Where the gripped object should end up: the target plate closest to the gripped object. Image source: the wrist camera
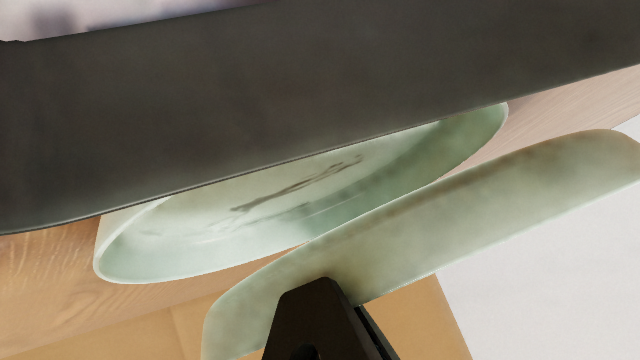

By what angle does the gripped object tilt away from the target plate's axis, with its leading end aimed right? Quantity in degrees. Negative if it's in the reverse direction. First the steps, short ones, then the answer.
Leading end at (400, 228)
20 mm back along its center line: (421, 272)
If it were straight, that would be at (420, 273)
The difference has a component of 1.0 px right
At about 2.46 px/mm, that's 1.0 / 2.46 = 0.4 mm
Its rear end leans asin(0.4 / 20) = 1° that way, so its leading end points left
=> -1
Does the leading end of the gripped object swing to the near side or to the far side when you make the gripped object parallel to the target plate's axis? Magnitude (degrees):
0 degrees
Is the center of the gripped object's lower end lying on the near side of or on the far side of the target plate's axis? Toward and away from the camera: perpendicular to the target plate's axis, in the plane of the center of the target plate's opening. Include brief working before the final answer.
Leading end at (400, 228), target plate at (312, 206)
Gap along the axis ≈ 25.4 mm
Pushed straight in, it lands at (376, 174)
Its miss has a component of 5.0 px to the near side
Scale that way ≈ 0.49 px/mm
Offset = 5.0 / 0.49 = 10.2 mm
=> near side
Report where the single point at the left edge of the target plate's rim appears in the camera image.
(132, 282)
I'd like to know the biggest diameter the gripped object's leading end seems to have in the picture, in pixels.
419
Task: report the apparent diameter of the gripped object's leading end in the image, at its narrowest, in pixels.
49
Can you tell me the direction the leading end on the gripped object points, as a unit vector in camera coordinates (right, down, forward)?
[-0.39, -0.88, 0.26]
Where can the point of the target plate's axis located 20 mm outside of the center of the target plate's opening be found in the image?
(328, 247)
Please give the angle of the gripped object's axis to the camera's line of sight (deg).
84
